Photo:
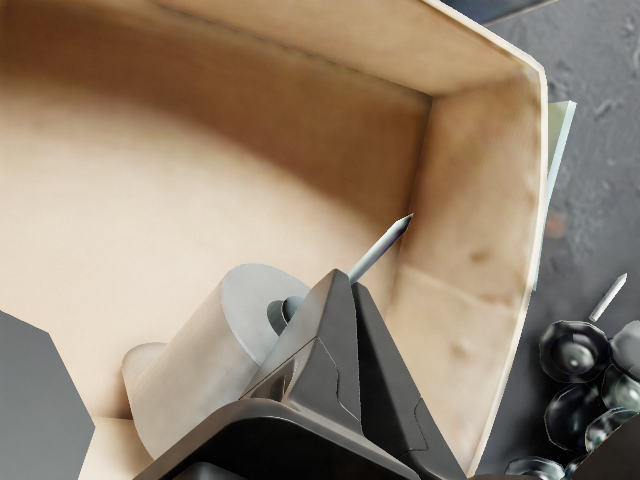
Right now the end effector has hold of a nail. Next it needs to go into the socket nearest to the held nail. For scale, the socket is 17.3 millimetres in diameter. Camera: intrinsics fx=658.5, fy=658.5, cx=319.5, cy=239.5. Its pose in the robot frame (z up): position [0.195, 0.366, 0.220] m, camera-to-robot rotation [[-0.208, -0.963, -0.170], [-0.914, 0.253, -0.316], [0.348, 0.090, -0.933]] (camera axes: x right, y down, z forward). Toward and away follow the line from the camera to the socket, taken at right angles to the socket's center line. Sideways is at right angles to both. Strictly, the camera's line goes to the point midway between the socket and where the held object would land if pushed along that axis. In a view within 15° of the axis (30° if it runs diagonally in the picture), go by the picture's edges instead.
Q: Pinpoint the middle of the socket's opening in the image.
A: (294, 326)
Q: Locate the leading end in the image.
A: (305, 324)
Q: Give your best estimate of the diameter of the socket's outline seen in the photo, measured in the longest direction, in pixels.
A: 67
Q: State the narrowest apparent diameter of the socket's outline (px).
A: 35
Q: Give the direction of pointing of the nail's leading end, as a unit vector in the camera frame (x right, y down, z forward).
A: [-0.61, 0.68, 0.40]
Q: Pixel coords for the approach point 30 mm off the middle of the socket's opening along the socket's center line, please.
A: (369, 247)
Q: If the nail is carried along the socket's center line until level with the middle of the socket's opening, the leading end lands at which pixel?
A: (298, 331)
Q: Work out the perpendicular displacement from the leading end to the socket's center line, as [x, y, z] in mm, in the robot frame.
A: [1.4, 0.6, -0.8]
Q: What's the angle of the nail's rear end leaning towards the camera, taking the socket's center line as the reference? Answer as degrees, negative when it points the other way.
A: -1
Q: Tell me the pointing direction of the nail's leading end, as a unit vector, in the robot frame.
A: [-0.60, 0.60, -0.52]
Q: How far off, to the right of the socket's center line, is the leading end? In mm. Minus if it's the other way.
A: 2
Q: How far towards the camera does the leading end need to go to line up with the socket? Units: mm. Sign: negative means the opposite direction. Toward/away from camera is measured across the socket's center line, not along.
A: 0
